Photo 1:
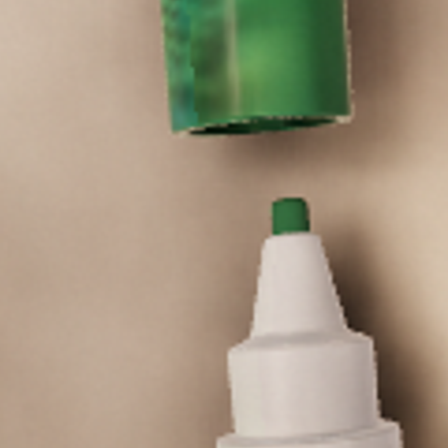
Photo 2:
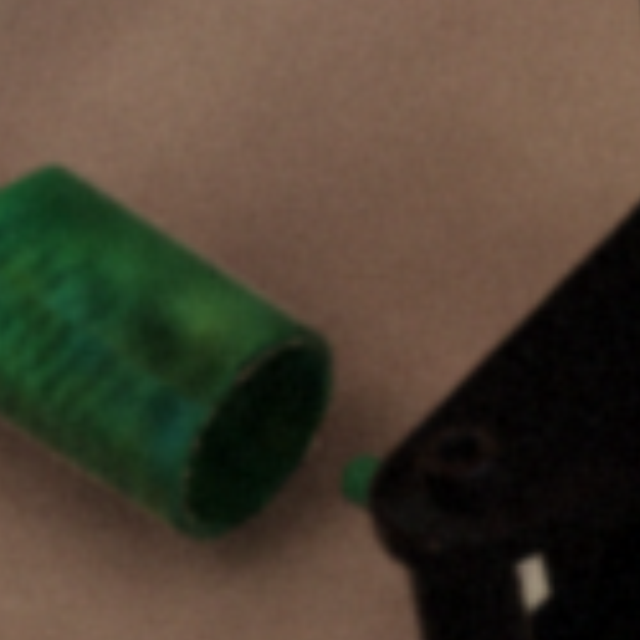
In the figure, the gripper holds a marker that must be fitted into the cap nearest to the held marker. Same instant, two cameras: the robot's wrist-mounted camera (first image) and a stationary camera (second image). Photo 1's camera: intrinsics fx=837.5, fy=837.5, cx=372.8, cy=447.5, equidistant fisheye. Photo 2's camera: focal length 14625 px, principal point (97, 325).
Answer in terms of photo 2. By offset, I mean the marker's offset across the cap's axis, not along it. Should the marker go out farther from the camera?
No

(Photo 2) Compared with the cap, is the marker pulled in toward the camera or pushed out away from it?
Pushed out

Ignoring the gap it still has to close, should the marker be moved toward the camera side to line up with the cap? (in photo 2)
Yes

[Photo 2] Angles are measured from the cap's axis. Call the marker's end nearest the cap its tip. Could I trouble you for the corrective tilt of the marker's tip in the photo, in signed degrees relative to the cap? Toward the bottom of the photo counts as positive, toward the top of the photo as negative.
-6°

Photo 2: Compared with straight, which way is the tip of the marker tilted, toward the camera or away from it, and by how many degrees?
Away from the camera, 8°

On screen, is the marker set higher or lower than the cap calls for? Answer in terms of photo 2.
higher

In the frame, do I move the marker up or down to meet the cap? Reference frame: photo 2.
down
